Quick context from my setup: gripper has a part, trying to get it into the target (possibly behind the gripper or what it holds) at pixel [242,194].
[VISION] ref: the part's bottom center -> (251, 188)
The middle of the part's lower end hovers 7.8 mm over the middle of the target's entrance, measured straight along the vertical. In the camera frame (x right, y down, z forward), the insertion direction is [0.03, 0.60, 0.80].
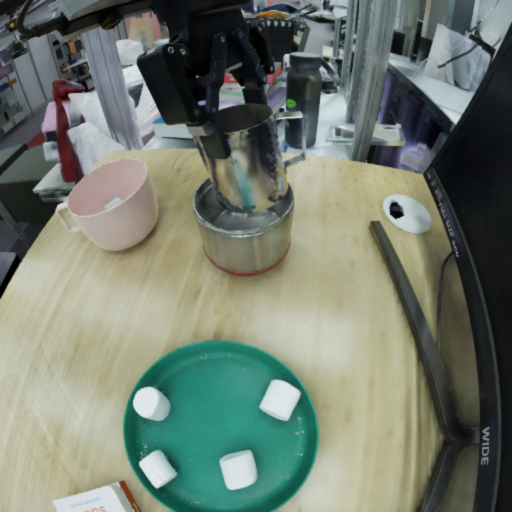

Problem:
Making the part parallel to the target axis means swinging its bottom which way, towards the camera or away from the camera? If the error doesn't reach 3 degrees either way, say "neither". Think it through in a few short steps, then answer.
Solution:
Bottom at (251, 188)
50 mm back along its center line: (242, 149)
If it were straight, that would be at (249, 149)
The difference has a component of 0.6 px away from the camera
At about 0.5 px/mm, that's 0.6 / 0.5 = 1.2 mm
Its back end leans asin(1.2 / 50) = 1° that way, so its bottom points towards the camera
So: neither
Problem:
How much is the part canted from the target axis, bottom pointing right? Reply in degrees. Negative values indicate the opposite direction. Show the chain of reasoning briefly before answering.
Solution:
Bottom at (251, 188)
50 mm back along its center line: (242, 149)
If it were straight, that would be at (249, 149)
The difference has a component of 6.9 px left
At about 1.03 px/mm, that's 6.9 / 1.03 = 6.7 mm
Its back end leans asin(6.7 / 50) = 8° that way, so its bottom points right
So: 8
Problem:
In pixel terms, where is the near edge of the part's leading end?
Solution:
(253, 213)
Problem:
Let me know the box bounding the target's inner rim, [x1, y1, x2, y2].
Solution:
[194, 167, 291, 230]
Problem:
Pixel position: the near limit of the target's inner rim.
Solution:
(244, 230)
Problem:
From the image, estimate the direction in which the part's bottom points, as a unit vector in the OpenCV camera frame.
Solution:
[0.17, 0.61, 0.78]
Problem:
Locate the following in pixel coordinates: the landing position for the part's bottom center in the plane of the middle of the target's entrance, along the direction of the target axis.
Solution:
(251, 194)
